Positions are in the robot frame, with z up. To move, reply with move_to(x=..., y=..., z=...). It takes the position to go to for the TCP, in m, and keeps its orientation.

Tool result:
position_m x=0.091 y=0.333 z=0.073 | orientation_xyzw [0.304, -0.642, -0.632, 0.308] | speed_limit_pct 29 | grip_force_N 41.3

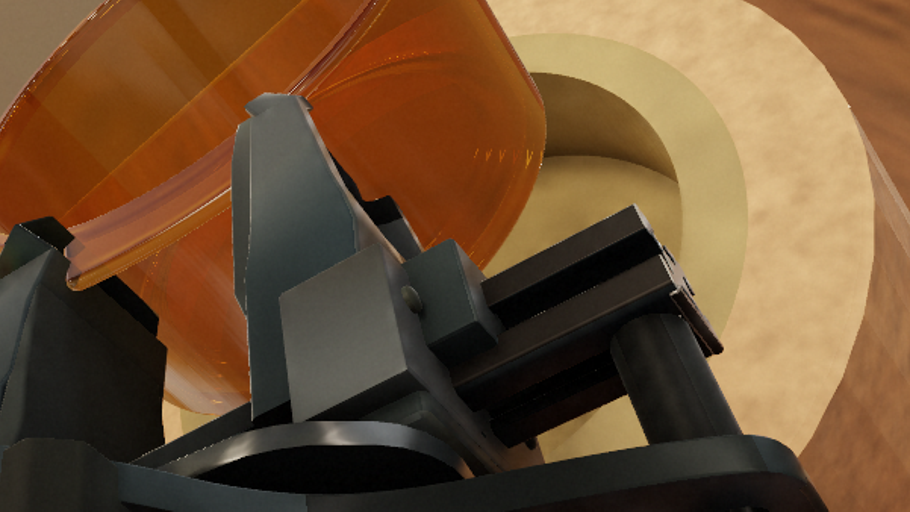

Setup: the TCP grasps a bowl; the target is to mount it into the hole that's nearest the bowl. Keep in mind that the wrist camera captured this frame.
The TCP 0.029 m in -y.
move_to(x=0.091, y=0.304, z=0.073)

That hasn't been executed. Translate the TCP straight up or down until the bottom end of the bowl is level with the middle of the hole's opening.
move_to(x=0.091, y=0.333, z=0.059)
